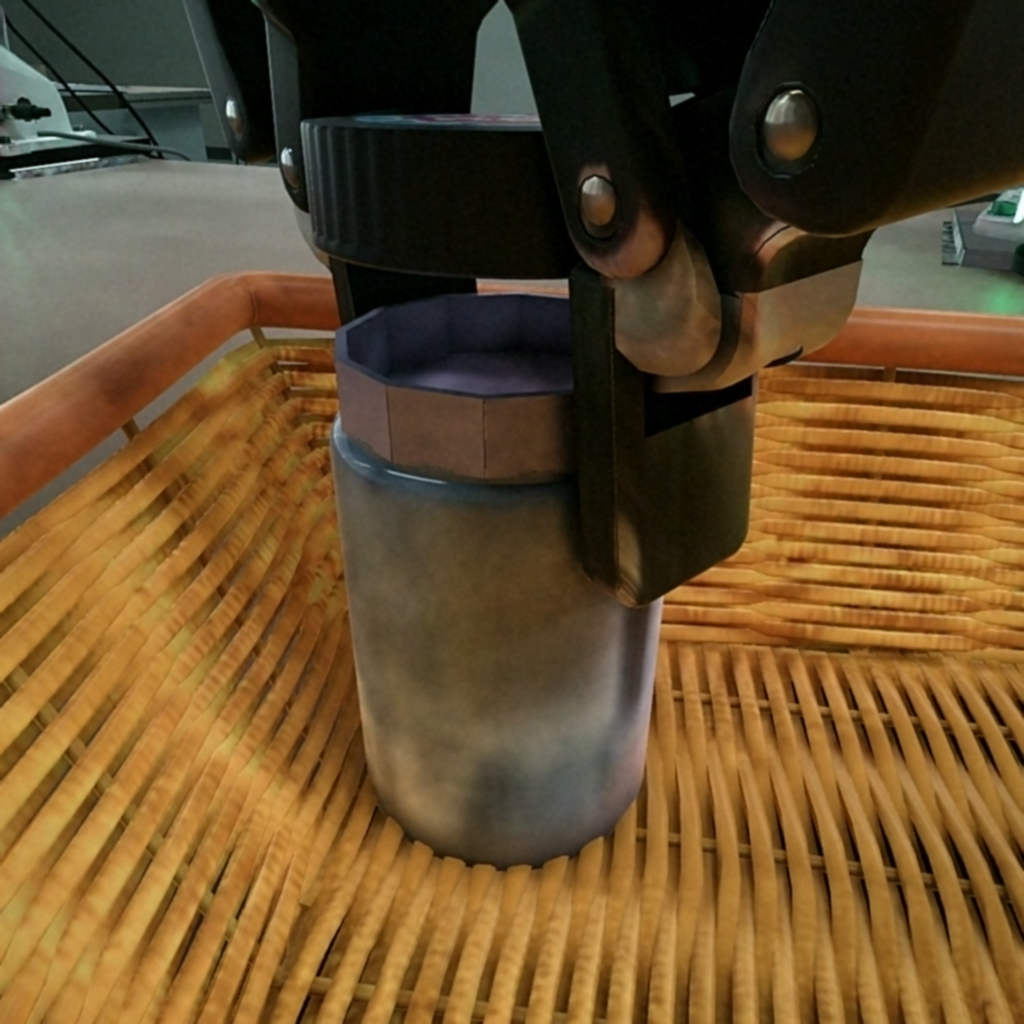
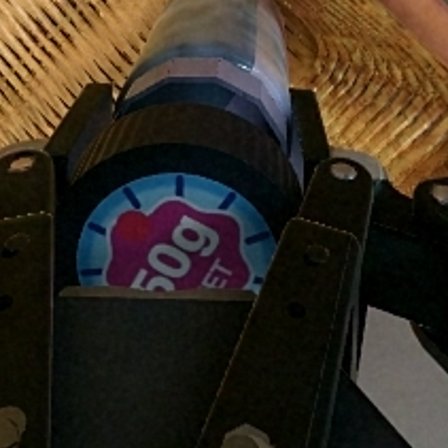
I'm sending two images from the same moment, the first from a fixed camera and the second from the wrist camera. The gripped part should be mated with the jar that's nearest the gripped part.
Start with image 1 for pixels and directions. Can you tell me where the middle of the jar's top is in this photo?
(504, 334)
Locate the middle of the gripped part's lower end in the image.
(522, 238)
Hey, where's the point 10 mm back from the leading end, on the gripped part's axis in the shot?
(523, 151)
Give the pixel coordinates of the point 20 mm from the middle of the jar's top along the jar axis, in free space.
(505, 172)
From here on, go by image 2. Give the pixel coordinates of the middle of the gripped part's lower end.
(185, 211)
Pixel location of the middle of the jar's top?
(195, 164)
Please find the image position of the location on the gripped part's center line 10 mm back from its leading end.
(179, 250)
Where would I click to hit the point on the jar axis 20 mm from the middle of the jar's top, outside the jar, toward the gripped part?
(181, 230)
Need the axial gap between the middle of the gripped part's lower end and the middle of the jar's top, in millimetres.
12.2
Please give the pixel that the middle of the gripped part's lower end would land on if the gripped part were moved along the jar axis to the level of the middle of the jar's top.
(193, 173)
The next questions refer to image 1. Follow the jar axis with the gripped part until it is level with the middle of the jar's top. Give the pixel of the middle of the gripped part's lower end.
(521, 332)
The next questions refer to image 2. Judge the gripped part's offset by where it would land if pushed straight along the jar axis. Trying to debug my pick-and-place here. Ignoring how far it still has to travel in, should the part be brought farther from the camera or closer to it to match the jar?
Closer
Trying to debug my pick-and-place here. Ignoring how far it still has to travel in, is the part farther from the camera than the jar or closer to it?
Farther
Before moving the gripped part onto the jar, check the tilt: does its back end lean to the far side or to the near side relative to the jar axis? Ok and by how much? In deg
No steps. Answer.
1° to the far side
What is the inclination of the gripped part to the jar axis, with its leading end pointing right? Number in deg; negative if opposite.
-2
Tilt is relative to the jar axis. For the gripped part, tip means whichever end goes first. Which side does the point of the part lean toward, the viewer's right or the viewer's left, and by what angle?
The viewer's left, 2°
